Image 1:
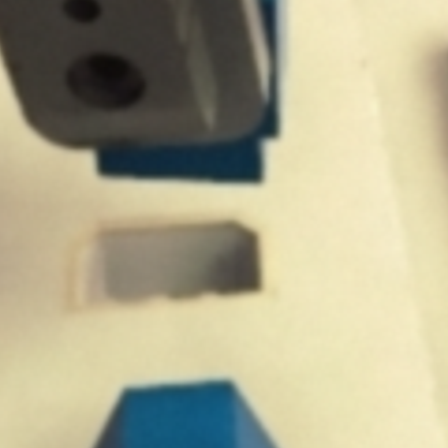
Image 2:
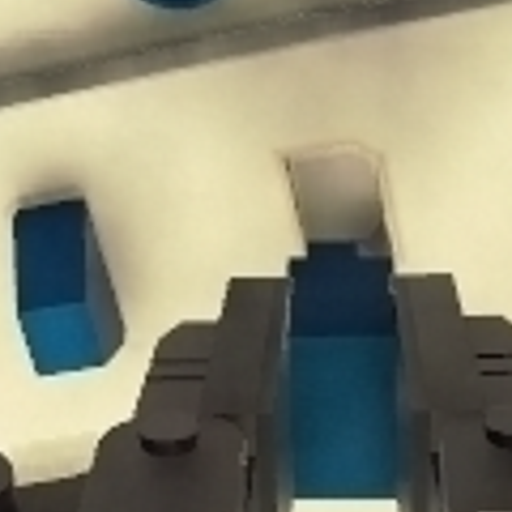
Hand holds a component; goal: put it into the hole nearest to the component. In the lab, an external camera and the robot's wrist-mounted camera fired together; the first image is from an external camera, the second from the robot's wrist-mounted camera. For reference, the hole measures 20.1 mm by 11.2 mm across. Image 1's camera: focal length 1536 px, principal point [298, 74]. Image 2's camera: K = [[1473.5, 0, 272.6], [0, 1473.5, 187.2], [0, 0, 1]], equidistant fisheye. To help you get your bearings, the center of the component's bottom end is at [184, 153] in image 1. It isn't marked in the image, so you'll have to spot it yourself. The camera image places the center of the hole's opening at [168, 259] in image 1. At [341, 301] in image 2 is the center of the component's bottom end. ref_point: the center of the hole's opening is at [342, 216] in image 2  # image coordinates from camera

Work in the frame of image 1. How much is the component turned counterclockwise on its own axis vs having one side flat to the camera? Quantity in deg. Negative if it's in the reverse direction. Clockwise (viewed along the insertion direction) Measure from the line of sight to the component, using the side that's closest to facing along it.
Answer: -10
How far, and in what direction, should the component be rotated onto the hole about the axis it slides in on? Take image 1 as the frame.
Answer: 10 degrees counterclockwise
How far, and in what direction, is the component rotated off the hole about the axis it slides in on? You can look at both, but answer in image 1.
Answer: 10 degrees clockwise
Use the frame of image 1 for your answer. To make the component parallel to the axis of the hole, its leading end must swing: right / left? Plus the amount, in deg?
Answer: Left, 2°
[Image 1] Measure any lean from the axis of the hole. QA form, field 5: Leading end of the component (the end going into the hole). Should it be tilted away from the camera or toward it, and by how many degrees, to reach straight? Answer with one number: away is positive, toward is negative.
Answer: -4°
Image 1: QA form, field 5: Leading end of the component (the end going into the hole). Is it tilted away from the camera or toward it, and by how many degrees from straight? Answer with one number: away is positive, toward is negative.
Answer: 4°
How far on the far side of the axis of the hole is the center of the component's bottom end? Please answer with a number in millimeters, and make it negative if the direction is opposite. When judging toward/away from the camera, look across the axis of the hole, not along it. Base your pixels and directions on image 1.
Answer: -1.9
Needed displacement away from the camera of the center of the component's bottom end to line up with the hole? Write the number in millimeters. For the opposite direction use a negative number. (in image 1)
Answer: +1.9
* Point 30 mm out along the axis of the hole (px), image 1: [156, 44]
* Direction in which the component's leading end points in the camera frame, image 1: [0.01, 0.73, 0.68]
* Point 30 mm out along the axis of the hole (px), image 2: [364, 338]
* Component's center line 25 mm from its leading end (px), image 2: [344, 418]
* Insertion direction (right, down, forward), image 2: [-0.04, -0.44, 0.90]
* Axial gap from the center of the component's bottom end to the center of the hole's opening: 17.3 mm
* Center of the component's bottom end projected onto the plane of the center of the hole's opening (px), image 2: [330, 234]
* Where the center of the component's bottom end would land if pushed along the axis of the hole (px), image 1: [189, 271]
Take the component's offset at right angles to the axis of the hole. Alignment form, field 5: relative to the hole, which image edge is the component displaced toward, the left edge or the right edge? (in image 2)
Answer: Left edge
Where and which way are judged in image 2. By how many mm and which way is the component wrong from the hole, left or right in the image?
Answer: 1.9 mm left
